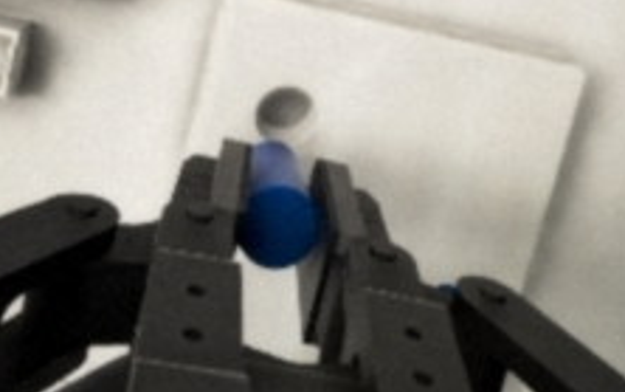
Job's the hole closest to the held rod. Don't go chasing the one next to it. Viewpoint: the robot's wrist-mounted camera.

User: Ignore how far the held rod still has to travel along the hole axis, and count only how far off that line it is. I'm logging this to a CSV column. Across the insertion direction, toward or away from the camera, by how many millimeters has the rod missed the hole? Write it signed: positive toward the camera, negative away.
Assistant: -9
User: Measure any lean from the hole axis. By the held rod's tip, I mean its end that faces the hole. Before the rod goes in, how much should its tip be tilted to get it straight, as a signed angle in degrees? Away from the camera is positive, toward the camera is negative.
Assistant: -11°
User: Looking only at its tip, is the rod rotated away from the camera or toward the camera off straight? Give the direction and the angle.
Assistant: Away from the camera, 11°
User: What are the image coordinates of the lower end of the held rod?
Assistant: x=269, y=172
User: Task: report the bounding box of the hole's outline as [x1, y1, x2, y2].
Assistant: [255, 87, 316, 146]
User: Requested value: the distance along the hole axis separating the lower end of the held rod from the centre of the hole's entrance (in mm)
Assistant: 14 mm
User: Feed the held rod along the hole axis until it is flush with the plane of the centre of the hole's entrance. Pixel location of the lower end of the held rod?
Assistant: x=267, y=151
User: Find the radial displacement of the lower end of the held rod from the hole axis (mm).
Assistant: 11 mm
